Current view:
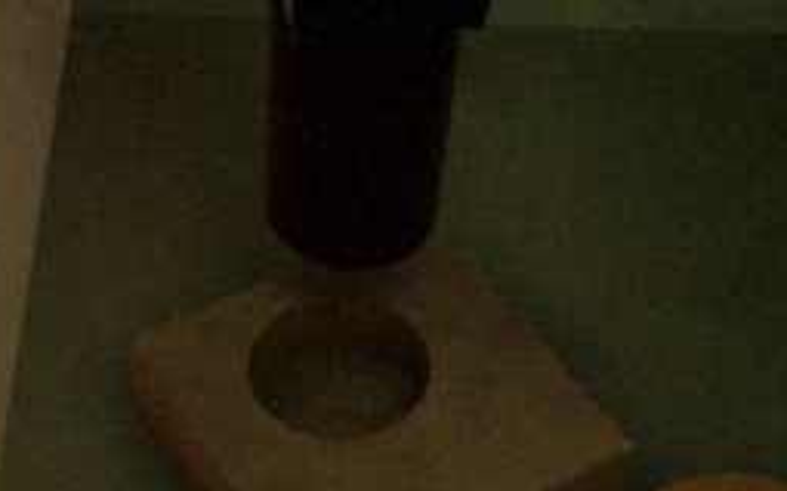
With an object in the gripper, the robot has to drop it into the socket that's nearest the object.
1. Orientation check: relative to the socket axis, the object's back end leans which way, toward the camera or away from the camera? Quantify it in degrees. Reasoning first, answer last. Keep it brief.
If it were straight, the object would be seen about 45° from end-on
It's seen about 44° from end-on
Its back end leans 45 - 44 = 1° toward the camera, so its lower end points away from the camera
Answer: Toward, 1 degree
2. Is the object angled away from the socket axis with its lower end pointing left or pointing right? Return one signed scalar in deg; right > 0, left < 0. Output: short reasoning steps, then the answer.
Lower end at [350, 205]
30 mm back along its center line: [361, 57]
If it were straight, that would be at [346, 54]
The difference has a component of 15.4 px right
At about 7.15 px/mm, that's 15.4 / 7.15 = 2.2 mm
Its back end leans asin(2.2 / 30) = 4° that way, so its lower end points left
Answer: -4
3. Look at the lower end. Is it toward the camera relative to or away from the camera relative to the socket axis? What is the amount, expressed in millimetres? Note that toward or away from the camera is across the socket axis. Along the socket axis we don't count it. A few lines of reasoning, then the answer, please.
Lower end at [350, 205], socket at [339, 366]
Gap along the axis ≈ 18.7 mm
Pushed straight in, it lands at [353, 287]
Its miss has a component of 78.1 px away from the camera
Scale that way ≈ 4.74 px/mm
Offset = 78.1 / 4.74 = 16.5 mm
Answer: Away, 16.5 mm
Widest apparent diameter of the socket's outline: 184 px
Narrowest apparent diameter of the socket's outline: 139 px
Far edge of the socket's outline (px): [337, 298]
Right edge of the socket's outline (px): [430, 364]
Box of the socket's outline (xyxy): [246, 298, 430, 437]
